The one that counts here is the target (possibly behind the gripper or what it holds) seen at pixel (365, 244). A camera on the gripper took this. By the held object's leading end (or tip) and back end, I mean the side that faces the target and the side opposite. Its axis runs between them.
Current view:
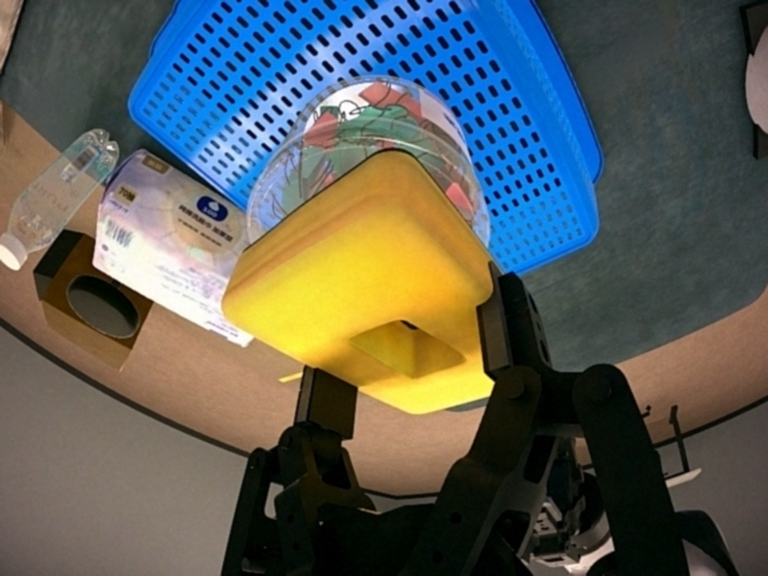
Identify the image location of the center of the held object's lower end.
(408, 296)

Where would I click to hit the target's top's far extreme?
(365, 318)

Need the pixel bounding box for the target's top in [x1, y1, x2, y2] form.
[245, 130, 491, 318]

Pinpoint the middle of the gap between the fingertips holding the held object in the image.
(406, 320)

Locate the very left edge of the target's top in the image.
(247, 239)

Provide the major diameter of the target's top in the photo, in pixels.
247

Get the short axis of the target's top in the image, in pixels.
185

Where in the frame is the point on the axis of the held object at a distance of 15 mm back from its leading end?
(409, 330)

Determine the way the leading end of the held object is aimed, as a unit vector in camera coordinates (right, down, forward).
[0.01, -0.78, 0.62]

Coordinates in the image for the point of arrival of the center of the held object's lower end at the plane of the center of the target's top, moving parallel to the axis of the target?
(408, 259)

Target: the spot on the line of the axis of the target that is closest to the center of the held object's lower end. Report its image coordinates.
(360, 281)

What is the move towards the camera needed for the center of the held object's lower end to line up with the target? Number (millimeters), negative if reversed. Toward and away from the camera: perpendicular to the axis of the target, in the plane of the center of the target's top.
6.7

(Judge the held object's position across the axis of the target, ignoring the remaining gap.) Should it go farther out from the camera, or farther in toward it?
Farther in toward the camera, 6.7 mm.

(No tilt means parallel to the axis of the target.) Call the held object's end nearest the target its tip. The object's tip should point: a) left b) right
b

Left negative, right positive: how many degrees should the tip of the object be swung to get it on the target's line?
2°

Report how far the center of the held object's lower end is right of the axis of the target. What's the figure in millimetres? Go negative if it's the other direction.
17.7

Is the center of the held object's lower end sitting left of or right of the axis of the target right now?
right

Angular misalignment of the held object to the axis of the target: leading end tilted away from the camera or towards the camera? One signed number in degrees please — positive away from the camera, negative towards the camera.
-2

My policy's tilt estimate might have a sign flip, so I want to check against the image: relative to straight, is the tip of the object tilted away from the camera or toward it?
The tip is tilted toward the camera.

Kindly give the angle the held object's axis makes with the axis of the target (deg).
3
